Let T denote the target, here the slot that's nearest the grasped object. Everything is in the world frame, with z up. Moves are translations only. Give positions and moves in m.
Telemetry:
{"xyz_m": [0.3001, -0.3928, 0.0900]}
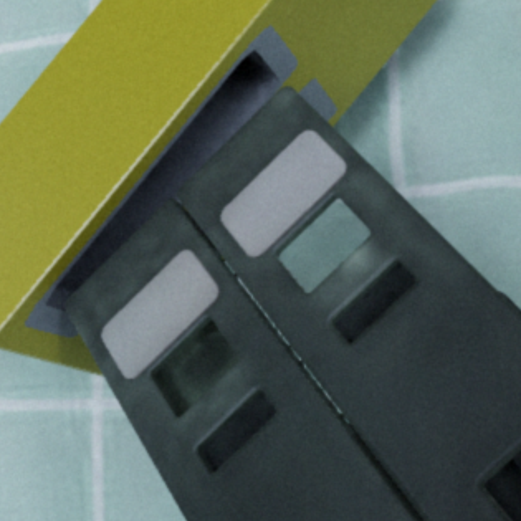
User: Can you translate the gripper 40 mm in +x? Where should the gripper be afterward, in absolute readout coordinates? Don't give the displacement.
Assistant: [0.3401, -0.3928, 0.0900]
